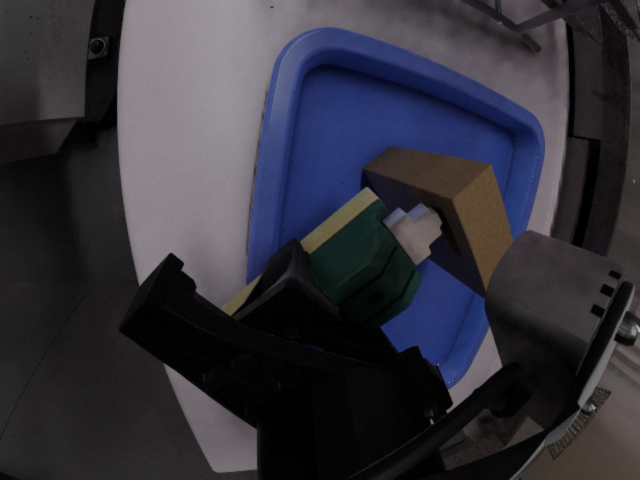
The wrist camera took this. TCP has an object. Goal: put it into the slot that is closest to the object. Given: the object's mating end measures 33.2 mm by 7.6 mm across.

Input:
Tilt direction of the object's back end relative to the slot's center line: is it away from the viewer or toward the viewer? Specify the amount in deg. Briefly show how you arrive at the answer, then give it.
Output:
If it were straight, the object would be seen about 69° from end-on
It's seen about 79° from end-on
Its back end leans 79 - 69 = 10° away from the viewer, so its leading end points toward the viewer
Answer: away, 10°

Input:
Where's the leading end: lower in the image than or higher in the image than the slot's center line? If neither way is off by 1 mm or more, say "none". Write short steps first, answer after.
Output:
Leading end at (436, 214), slot at (448, 231)
Gap along the axis ≈ 2.8 mm
Pushed straight in, it lands at (440, 211)
Its miss has a component of 20.5 px toward the top of the picture
Scale that way ≈ 1.91 px/mm
Offset = 20.5 / 1.91 = 10.7 mm
Answer: higher

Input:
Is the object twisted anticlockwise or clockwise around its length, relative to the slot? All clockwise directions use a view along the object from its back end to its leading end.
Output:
clockwise

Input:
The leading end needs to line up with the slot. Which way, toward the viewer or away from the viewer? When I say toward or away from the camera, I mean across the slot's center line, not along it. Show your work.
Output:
Leading end at (436, 214), slot at (448, 231)
Gap along the axis ≈ 2.8 mm
Pushed straight in, it lands at (440, 211)
Its miss has a component of 7.1 px toward the viewer
Scale that way ≈ 0.67 px/mm
Offset = 7.1 / 0.67 = 10.6 mm
Answer: away
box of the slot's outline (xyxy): [431, 204, 462, 256]
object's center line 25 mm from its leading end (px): (398, 245)
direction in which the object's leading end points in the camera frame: [0.76, -0.62, -0.17]
